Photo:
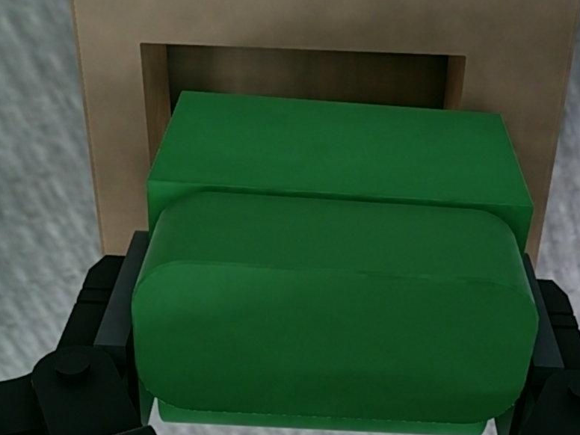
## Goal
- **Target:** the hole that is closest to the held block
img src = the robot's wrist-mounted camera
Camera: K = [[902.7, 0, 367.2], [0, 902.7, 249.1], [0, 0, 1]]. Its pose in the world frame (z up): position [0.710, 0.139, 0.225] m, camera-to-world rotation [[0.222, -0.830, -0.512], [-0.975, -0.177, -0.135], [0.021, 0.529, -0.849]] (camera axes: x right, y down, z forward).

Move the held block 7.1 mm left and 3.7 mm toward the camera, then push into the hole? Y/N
No. Twist the held block 2.2° counterclockwise, as seen from its back end. Then make that move, and guide it straight in.
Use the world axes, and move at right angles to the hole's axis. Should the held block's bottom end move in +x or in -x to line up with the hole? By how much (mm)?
2.6 mm +x
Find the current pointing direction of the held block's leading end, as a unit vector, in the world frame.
[0.01, 0.00, -1.00]
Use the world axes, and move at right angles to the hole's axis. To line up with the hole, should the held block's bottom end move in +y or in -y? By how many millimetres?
7.5 mm +y
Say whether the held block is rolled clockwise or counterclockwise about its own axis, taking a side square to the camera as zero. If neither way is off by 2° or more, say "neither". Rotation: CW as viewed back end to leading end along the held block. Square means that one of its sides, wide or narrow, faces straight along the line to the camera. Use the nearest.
Clockwise
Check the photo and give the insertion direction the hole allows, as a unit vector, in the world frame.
[0.00, 0.00, -1.00]
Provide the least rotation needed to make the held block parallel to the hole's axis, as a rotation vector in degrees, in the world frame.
[0, 1, 0]
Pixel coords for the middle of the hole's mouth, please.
[302, 192]
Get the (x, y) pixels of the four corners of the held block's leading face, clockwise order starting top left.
[181, 90], [501, 113], [457, 359], [187, 345]
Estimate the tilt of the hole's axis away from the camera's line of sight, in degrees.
28.4
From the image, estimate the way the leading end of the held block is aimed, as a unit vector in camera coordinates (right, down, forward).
[-0.02, -0.54, 0.84]
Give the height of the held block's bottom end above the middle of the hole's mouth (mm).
12.8
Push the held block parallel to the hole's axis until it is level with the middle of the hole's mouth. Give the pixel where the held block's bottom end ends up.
[333, 209]
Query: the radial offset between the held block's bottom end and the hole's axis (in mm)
8.0
